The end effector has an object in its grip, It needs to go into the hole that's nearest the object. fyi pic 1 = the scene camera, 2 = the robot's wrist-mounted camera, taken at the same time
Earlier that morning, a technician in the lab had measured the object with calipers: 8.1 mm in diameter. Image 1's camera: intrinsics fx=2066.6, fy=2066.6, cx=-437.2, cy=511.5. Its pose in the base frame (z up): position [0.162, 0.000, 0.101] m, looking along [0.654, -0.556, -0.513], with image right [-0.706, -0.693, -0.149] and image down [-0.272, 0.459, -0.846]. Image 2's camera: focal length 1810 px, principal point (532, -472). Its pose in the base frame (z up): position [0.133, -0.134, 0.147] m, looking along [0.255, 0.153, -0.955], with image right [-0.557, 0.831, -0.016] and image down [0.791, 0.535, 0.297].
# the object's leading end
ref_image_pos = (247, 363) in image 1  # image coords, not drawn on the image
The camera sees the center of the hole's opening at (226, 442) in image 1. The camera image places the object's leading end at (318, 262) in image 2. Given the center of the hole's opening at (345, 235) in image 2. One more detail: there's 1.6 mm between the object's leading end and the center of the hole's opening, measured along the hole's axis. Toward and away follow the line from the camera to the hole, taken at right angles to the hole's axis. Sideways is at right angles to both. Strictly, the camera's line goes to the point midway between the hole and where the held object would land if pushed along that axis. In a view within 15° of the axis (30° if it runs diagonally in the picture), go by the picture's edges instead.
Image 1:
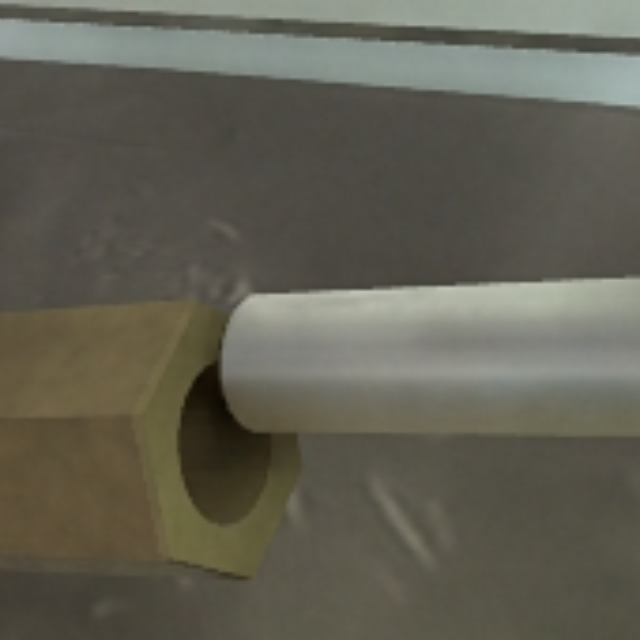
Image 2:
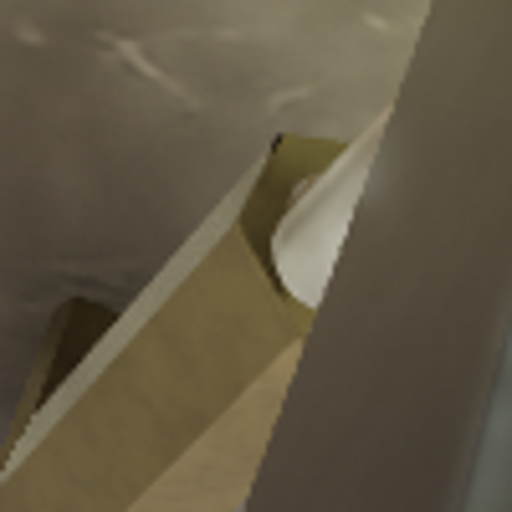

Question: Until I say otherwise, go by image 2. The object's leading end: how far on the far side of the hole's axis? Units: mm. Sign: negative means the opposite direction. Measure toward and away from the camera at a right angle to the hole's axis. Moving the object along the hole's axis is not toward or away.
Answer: -5

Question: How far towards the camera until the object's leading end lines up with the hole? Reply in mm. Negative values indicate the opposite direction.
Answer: -5

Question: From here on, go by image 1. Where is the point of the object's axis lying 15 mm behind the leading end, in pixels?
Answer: (501, 358)

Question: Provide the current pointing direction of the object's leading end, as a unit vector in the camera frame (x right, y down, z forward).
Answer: [-0.65, -0.04, 0.76]

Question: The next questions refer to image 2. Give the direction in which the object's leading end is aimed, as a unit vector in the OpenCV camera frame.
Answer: [-0.53, 0.69, 0.50]

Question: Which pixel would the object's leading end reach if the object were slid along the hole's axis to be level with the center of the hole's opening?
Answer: (308, 273)

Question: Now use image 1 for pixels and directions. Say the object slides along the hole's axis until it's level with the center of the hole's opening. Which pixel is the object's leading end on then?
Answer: (223, 364)
